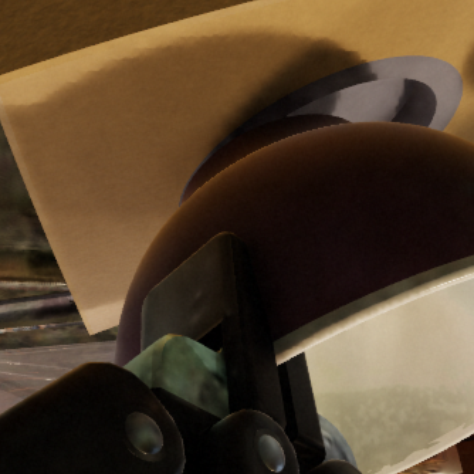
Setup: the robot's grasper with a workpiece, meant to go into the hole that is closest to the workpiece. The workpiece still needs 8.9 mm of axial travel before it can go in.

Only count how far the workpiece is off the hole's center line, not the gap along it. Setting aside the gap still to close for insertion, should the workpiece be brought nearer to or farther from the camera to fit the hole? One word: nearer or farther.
farther
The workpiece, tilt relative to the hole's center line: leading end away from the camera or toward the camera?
Away
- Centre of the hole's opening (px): (326, 158)
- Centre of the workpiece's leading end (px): (279, 190)
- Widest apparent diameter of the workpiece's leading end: 206 px
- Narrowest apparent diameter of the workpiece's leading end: 121 px
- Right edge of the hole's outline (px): (436, 102)
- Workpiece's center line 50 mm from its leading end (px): (361, 361)
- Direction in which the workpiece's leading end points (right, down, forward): [-0.35, -0.76, 0.54]
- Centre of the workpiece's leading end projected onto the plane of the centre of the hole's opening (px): (264, 161)
